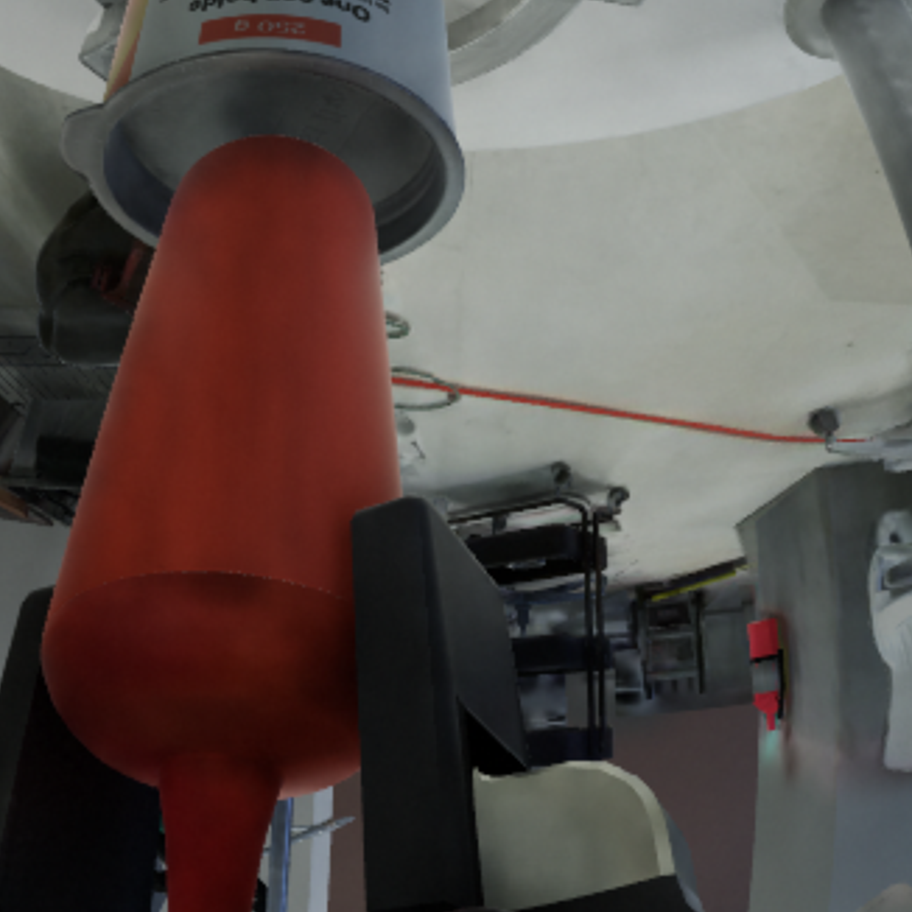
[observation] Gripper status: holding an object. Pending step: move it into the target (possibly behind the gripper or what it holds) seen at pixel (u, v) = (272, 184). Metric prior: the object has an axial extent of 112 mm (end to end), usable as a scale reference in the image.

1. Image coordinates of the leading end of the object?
(272, 224)
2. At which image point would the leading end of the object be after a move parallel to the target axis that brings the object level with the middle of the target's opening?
(276, 183)
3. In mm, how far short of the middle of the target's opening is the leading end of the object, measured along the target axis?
8 mm
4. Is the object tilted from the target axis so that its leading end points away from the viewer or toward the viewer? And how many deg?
27 degrees away
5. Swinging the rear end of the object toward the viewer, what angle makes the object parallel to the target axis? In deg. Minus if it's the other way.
-27
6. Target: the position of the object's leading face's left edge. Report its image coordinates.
(171, 214)
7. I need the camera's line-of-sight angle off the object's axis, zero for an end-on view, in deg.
30
